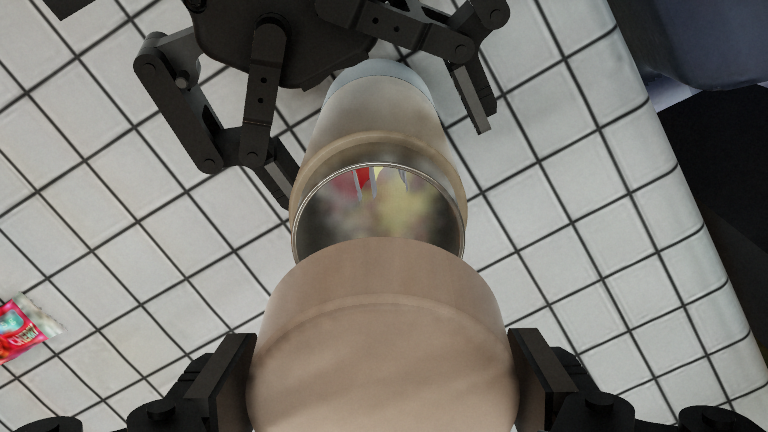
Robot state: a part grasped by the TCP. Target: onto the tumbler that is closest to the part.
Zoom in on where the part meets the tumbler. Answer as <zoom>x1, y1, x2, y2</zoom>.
<zoom>110, 2, 540, 432</zoom>
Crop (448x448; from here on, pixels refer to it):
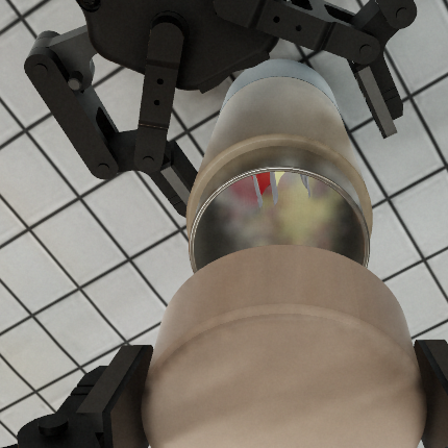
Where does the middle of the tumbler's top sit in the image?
(279, 252)
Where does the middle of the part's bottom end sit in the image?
(284, 348)
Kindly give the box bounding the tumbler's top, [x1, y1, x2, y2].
[188, 165, 370, 329]
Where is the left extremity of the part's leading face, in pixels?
(159, 348)
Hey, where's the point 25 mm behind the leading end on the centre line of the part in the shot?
(284, 424)
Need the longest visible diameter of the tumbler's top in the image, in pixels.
183 px
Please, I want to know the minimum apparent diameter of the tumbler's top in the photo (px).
162 px
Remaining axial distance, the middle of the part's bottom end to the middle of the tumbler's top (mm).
40 mm
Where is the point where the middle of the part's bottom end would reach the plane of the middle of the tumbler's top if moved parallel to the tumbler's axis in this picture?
(283, 273)
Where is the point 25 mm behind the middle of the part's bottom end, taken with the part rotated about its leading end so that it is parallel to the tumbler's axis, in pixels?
(284, 416)
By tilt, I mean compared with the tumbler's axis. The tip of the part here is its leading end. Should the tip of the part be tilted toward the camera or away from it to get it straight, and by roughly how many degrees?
Away from the camera, 6°
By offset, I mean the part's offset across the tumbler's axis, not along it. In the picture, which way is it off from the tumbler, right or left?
right
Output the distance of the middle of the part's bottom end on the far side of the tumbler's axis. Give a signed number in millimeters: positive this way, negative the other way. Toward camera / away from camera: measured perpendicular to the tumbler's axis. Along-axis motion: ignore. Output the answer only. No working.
+7
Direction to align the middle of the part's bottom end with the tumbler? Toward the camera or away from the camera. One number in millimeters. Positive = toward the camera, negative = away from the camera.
+7
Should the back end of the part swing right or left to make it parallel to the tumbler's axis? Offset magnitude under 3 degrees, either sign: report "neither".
neither
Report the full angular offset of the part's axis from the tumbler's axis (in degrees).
6 degrees
